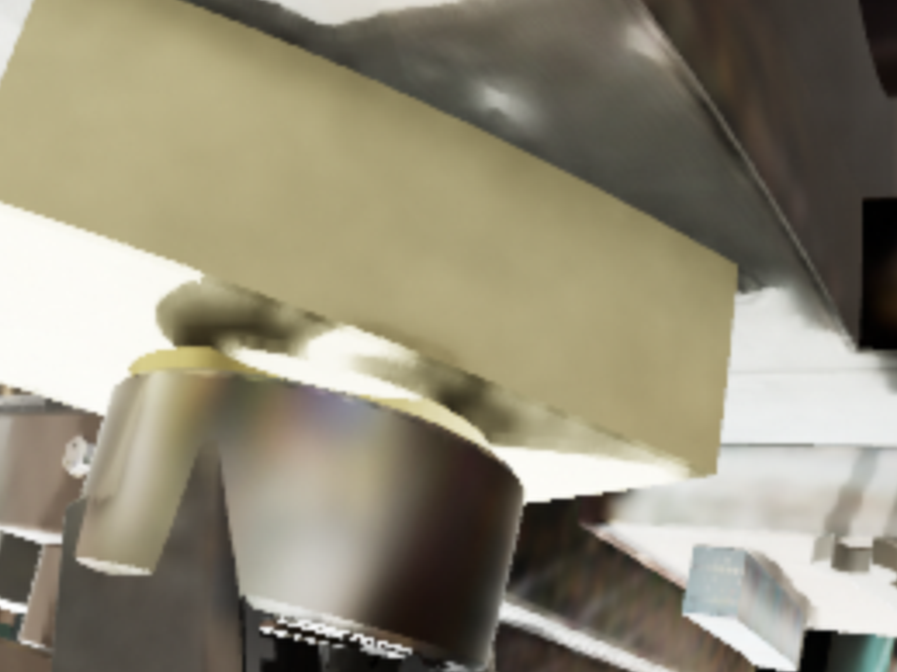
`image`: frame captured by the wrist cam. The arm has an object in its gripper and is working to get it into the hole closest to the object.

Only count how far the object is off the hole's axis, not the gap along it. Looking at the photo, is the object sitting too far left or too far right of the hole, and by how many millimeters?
Too far right, 2 mm
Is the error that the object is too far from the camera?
No
